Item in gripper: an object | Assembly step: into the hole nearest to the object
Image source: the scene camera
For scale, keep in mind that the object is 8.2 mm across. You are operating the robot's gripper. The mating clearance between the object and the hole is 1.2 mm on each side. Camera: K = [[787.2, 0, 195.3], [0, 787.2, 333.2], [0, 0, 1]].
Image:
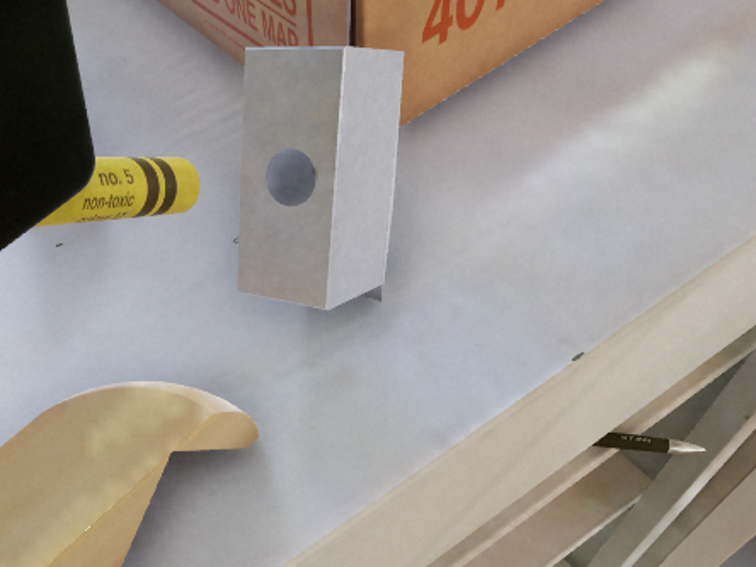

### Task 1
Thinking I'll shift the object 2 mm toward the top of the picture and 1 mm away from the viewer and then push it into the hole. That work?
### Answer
Not yet. That move goes the wrong way. Swing the object's back end 4 degrees toward the bottom of the picture and 2 degrees away from the viewer, pivoting on its leading end. Move the object 2 mm toward the bottom of the picture and 1 mm away from the viewer. Then slide it straight in.
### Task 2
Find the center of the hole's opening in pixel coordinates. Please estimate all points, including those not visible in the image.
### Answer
x=290, y=177
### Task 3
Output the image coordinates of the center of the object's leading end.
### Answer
x=178, y=185
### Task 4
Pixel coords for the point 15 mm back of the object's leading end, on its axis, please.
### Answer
x=113, y=188
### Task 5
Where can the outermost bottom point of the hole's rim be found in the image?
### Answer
x=294, y=206
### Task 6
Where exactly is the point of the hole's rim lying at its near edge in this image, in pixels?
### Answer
x=315, y=173
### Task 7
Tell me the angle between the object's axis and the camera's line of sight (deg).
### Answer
36 degrees
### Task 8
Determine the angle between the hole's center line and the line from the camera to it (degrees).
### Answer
30 degrees
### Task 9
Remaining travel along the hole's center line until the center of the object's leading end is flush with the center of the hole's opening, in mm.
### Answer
35 mm
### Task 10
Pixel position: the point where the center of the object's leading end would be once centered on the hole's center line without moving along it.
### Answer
x=175, y=198
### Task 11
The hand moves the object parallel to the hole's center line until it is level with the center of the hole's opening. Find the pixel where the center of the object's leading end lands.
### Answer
x=293, y=167
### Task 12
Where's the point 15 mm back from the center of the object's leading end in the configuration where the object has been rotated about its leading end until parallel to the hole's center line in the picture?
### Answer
x=110, y=196
